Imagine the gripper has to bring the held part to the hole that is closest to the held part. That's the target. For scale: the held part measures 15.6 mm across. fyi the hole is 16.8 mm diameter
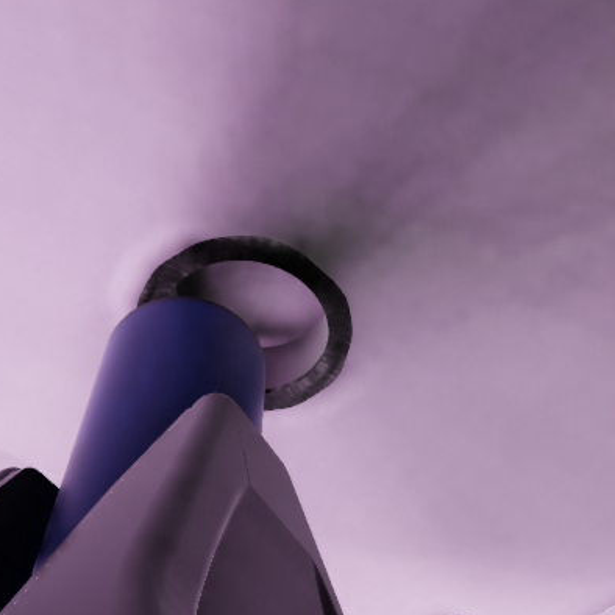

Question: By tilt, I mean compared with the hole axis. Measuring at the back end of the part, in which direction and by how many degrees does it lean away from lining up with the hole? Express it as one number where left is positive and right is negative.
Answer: -2°
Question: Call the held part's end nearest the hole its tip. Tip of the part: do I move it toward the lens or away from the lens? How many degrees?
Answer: Toward the lens, 10°
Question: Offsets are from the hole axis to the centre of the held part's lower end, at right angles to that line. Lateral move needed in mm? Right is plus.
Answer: 4.9 mm
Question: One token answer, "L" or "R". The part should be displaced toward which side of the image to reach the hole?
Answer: R
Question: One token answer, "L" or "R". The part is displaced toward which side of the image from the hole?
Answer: L
